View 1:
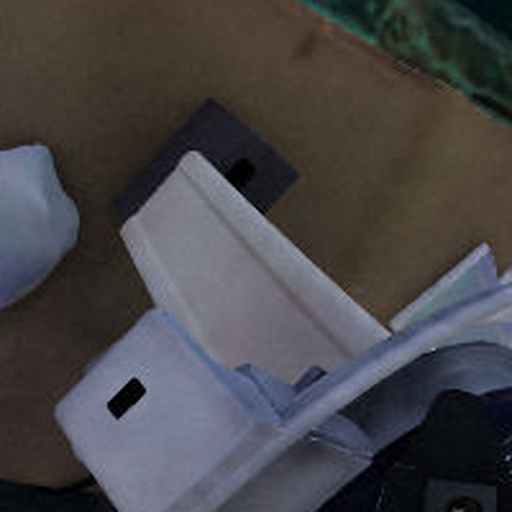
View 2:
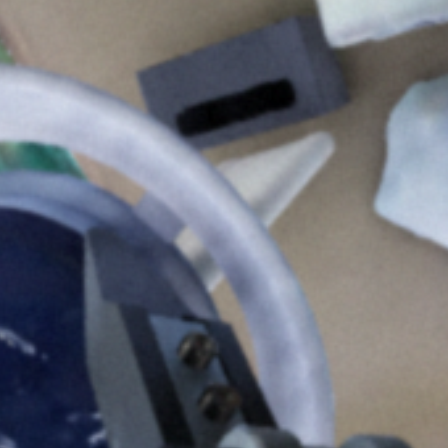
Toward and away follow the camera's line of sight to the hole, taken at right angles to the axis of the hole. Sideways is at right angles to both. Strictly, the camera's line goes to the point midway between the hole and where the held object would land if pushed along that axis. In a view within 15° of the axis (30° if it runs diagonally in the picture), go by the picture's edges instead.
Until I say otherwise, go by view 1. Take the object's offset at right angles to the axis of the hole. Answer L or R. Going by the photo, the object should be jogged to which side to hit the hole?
R
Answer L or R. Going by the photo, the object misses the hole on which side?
L
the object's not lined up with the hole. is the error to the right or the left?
to the left
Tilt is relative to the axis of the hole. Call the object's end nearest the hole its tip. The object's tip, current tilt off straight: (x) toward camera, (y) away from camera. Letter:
y
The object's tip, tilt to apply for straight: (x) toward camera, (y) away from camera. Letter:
x
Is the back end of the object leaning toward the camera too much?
Yes
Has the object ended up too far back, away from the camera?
No
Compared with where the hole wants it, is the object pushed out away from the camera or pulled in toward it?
Pulled in
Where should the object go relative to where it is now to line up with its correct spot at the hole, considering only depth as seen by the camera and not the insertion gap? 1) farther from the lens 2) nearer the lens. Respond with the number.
1
